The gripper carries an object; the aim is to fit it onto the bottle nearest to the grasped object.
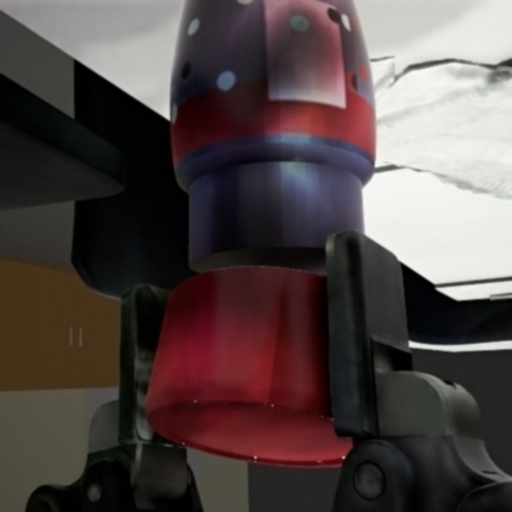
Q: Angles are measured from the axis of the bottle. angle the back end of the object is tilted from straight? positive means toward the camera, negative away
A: +19°
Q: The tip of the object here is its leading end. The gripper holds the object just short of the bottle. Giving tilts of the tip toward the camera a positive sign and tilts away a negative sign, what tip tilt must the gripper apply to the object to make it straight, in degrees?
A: +19°
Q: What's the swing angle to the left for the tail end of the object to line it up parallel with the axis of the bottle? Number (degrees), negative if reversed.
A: -8
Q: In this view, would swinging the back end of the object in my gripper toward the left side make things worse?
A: Yes
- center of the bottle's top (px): (278, 266)
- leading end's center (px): (275, 321)
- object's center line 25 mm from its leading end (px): (261, 429)
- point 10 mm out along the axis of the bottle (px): (279, 308)
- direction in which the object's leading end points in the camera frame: [0.13, -0.86, 0.50]
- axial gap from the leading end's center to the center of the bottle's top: 12.9 mm
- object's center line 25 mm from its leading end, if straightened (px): (279, 433)
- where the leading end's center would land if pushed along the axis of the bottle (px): (273, 266)
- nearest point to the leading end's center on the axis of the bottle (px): (280, 320)
